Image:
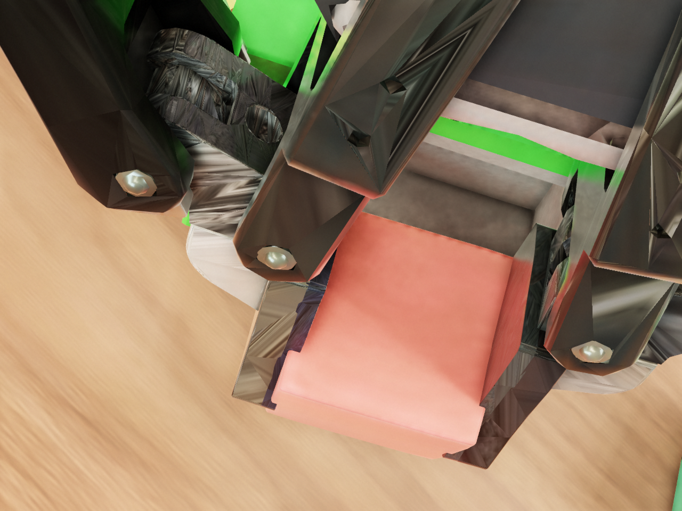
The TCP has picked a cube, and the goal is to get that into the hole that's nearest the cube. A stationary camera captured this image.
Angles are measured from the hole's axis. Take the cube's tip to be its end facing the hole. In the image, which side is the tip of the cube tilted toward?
Right
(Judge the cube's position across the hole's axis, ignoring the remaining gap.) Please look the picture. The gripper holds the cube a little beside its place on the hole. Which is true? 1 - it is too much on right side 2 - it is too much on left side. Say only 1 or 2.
2
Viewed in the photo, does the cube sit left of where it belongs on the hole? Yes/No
Yes
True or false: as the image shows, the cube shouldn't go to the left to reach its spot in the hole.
True
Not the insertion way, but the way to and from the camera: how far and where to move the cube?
5.9 mm closer to the camera
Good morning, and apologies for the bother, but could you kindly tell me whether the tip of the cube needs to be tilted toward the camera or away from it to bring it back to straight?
Away
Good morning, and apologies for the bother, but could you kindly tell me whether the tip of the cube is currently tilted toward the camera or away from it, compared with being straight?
Toward
